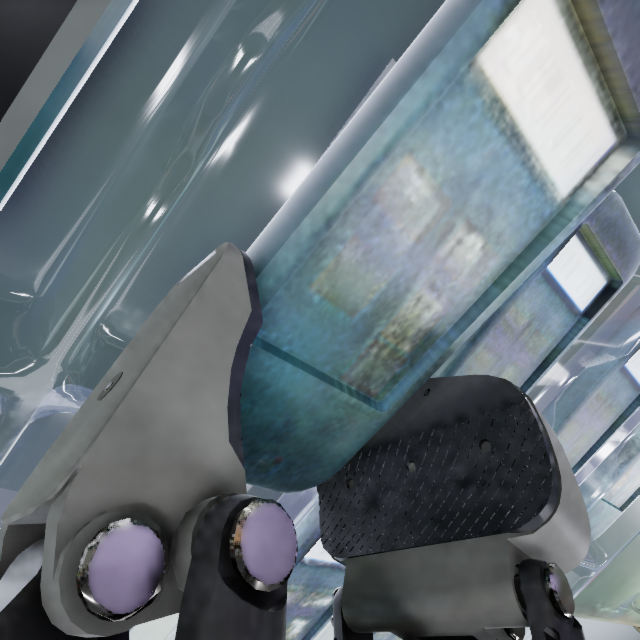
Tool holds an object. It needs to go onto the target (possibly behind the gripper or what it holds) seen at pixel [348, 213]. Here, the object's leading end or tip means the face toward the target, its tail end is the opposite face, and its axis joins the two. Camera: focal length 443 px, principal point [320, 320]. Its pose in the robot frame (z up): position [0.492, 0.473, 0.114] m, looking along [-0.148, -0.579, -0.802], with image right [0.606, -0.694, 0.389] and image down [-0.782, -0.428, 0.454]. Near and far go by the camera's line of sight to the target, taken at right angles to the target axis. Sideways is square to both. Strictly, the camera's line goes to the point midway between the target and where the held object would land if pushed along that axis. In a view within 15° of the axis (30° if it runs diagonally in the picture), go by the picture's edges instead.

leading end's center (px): [394, 243]
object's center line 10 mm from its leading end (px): [417, 261]
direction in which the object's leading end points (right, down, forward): [-0.33, -0.51, 0.79]
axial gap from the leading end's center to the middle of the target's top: 31.9 mm
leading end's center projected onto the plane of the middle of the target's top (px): [333, 206]
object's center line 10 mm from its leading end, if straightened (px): [420, 259]

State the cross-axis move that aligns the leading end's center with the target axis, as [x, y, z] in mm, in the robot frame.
[1.2, -5.3, 0.0]

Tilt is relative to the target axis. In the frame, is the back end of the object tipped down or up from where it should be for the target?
down

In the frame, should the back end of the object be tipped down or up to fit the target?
up

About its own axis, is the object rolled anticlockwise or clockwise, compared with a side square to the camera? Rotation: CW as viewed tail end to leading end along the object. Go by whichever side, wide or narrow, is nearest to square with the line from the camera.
clockwise

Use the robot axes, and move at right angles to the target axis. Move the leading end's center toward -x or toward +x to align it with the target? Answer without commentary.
+x

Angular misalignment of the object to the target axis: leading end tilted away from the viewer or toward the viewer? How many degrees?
1.2 degrees away

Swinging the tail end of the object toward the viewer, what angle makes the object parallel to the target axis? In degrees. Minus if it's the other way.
-1.2

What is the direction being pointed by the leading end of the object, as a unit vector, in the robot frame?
[0.08, -0.01, -1.00]

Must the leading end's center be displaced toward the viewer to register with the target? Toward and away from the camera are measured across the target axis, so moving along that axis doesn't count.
no

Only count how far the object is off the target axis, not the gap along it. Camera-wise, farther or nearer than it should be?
Nearer

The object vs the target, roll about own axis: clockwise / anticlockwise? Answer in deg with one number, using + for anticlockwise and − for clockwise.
-0.8
